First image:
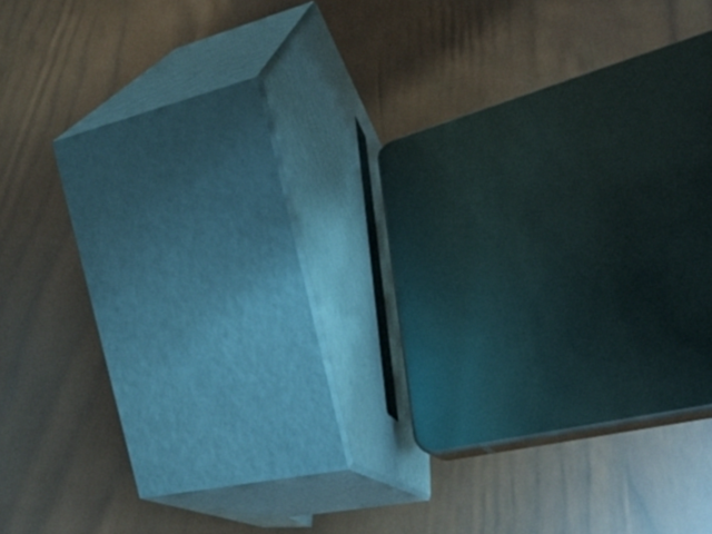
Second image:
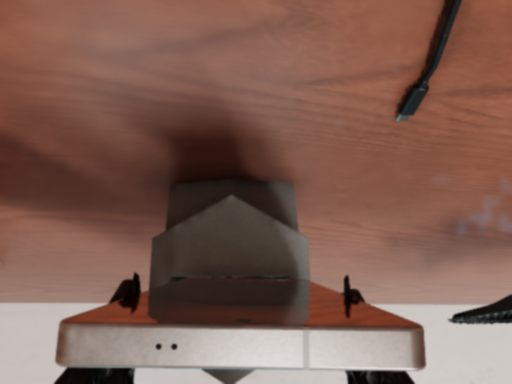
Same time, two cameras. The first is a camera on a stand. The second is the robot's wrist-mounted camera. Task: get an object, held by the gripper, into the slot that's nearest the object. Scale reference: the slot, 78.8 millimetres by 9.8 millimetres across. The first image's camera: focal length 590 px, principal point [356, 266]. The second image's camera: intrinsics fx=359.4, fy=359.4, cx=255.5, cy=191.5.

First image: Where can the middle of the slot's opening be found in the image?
[374, 253]
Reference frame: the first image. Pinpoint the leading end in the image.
[398, 286]
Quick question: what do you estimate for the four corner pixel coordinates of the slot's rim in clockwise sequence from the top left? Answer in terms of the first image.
[354, 114], [365, 136], [398, 422], [386, 413]
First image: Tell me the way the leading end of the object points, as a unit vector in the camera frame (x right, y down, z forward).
[-0.92, 0.26, 0.31]
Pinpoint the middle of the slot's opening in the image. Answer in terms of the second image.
[230, 284]
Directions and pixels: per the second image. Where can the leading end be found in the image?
[245, 284]
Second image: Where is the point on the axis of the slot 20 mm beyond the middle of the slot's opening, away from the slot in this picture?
[229, 283]
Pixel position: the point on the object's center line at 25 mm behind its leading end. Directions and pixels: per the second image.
[245, 288]
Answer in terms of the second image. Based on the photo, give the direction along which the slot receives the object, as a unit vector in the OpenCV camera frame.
[-0.03, 0.26, 0.96]
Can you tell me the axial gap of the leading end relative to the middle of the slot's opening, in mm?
5
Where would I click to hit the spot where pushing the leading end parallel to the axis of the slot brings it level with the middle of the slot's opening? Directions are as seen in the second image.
[245, 284]
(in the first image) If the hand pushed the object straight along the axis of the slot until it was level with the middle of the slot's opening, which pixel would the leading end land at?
[378, 290]
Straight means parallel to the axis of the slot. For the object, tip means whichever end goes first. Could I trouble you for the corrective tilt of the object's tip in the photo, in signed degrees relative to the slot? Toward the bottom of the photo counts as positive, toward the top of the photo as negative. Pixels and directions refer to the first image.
-3°
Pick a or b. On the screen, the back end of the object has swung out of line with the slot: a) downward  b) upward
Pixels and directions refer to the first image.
b
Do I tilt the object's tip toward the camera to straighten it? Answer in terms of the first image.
Yes.
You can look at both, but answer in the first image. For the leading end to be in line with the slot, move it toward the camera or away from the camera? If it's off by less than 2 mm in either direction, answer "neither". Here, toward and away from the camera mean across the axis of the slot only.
away
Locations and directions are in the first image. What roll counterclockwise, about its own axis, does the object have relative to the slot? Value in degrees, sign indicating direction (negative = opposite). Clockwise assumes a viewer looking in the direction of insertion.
-1
